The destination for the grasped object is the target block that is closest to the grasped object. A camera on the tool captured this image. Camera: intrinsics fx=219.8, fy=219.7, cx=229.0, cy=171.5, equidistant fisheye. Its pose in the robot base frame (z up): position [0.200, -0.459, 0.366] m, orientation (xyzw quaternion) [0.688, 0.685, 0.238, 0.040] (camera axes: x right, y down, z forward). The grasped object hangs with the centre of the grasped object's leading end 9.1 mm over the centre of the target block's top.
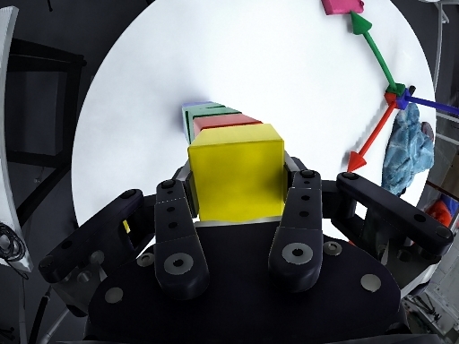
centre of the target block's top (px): (234, 155)
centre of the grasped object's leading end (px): (239, 158)
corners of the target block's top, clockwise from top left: (200, 127), (264, 121), (263, 178), (205, 188)
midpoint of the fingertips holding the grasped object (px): (238, 166)
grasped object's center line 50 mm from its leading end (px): (240, 189)
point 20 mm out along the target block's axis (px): (243, 164)
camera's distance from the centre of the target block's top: 17.0 cm
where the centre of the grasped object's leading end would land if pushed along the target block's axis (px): (235, 154)

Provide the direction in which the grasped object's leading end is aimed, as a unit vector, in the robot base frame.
[0.00, 0.30, -0.95]

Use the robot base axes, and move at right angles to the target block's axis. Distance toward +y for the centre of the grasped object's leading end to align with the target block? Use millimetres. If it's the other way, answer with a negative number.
-0.6

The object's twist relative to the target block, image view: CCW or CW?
CCW

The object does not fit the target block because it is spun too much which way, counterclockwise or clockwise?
counterclockwise

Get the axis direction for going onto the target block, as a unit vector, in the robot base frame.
[0.00, 0.00, -1.00]

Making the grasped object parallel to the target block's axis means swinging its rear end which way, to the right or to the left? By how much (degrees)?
right, 17°

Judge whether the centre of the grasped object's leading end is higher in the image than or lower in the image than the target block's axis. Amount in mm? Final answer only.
higher, 0.2 mm
